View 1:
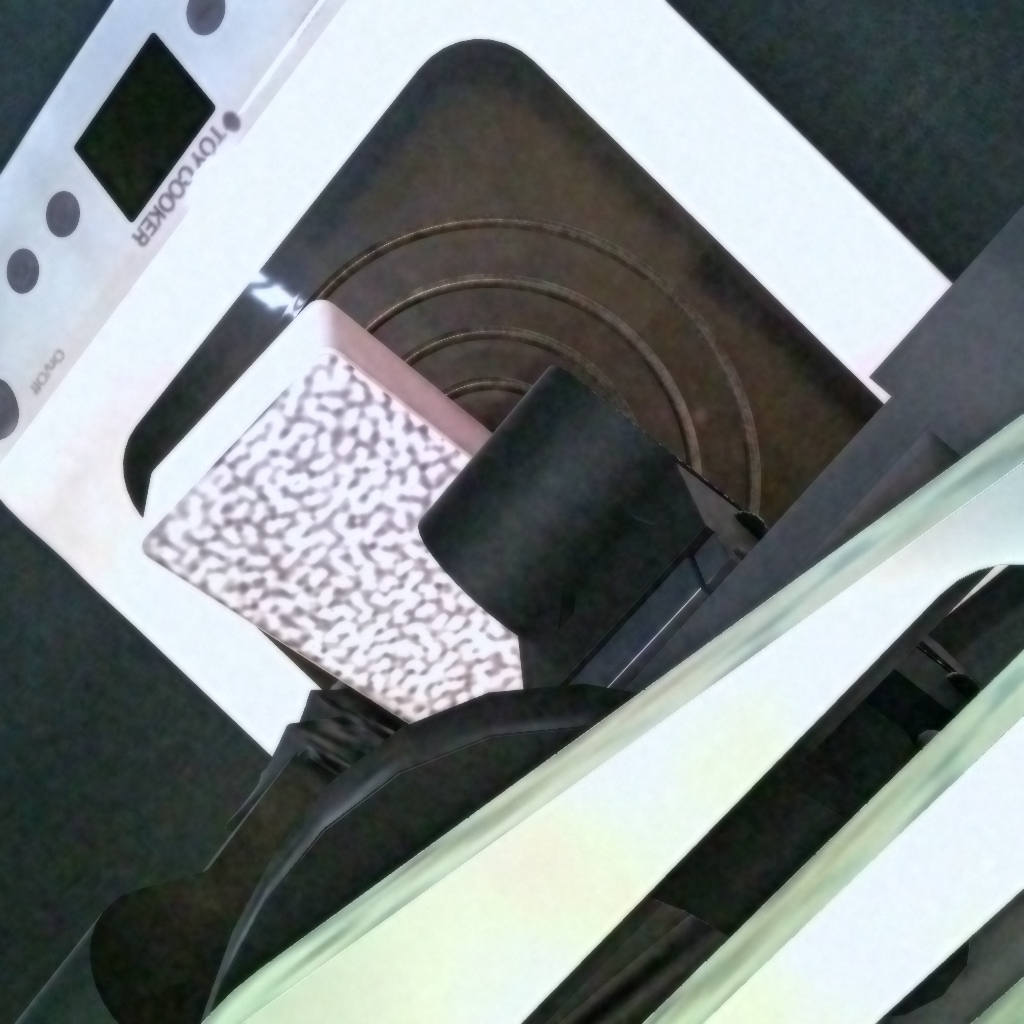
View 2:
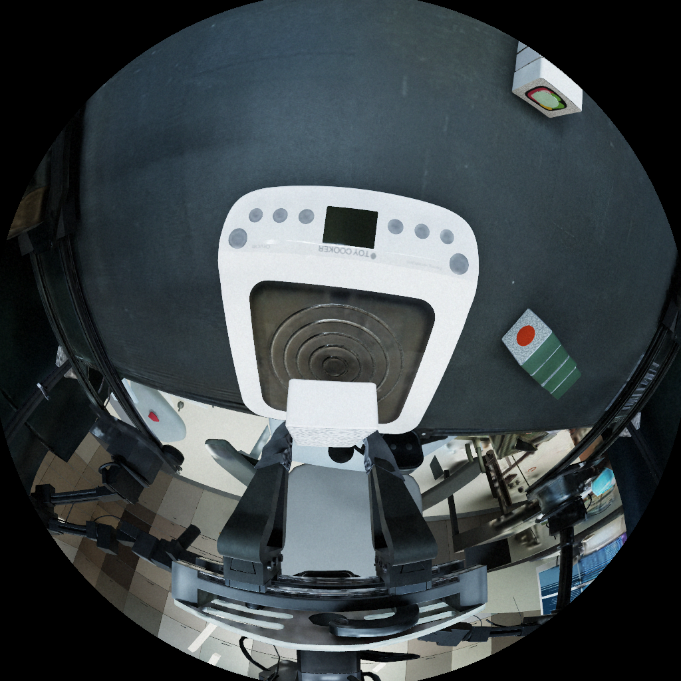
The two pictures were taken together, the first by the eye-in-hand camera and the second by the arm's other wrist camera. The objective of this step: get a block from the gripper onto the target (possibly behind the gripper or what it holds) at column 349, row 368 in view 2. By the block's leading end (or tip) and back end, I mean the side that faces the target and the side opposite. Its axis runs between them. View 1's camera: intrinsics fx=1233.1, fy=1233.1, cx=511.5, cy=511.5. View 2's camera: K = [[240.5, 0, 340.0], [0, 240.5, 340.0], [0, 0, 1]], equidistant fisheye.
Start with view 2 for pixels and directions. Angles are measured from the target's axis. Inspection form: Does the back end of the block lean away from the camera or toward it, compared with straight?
The back end leans 25.2° away from the camera.
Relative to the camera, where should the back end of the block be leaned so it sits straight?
Toward the camera
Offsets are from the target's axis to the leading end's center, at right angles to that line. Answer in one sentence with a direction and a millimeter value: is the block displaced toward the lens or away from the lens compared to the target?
It is displaced 2.9 mm toward the lens.
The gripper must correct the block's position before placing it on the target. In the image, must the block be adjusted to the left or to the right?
To the right
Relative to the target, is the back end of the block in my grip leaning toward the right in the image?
Yes
